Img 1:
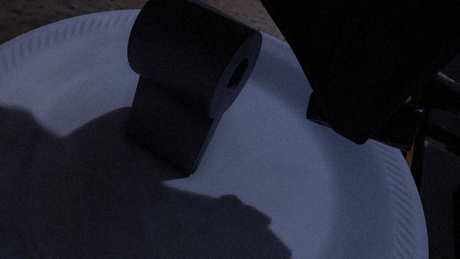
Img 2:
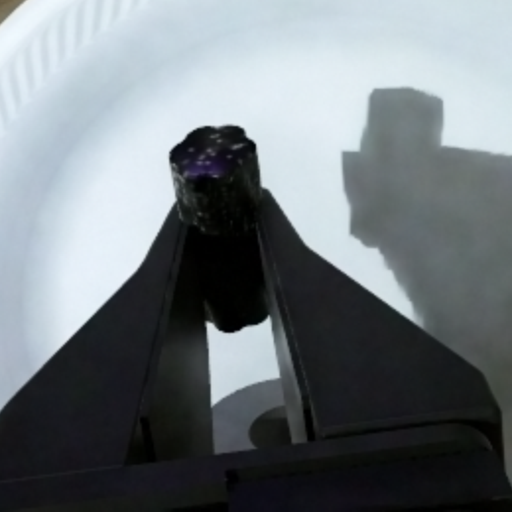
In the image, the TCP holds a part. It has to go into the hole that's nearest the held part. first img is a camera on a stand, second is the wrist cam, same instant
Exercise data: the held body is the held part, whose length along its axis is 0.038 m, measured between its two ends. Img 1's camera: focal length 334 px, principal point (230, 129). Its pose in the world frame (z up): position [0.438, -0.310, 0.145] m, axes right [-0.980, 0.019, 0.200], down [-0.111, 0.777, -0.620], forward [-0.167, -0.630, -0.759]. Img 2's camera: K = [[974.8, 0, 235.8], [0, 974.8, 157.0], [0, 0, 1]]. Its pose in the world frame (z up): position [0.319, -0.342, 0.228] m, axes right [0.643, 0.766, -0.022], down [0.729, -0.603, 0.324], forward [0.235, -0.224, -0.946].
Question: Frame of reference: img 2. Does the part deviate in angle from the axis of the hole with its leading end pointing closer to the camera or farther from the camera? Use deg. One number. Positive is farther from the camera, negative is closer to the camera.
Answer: 18
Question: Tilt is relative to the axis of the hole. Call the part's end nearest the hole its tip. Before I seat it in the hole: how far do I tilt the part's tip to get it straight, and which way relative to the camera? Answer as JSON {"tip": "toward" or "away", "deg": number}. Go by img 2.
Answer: {"tip": "toward", "deg": 18}
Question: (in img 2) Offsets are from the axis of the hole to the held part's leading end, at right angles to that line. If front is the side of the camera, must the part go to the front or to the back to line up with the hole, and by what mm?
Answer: To the back, 2.5 mm.
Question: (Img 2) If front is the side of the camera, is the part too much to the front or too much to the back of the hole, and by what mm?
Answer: Too much to the front, 2.5 mm.
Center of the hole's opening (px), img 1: (237, 77)
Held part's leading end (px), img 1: (312, 101)
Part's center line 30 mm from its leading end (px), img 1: (392, 123)
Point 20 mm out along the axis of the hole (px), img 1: (279, 101)
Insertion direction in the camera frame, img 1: [-0.84, -0.51, 0.20]
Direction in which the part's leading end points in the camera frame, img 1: [-0.85, -0.30, 0.43]
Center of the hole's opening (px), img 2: (287, 428)
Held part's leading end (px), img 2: (237, 304)
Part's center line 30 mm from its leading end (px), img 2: (217, 184)
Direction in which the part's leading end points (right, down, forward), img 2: [0.12, 0.79, 0.60]
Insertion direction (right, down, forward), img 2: [0.13, 0.94, 0.32]
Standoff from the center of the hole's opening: 31.3 mm
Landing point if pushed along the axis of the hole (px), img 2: (258, 439)
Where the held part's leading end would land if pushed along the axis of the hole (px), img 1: (246, 64)
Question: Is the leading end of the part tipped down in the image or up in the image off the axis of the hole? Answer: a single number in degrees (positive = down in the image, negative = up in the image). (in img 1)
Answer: 13
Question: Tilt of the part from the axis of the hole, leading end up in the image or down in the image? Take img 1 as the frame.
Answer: Down
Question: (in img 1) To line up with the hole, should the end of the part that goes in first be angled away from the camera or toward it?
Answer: toward
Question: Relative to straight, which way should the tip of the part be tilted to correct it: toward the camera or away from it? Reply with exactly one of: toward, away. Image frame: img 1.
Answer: toward
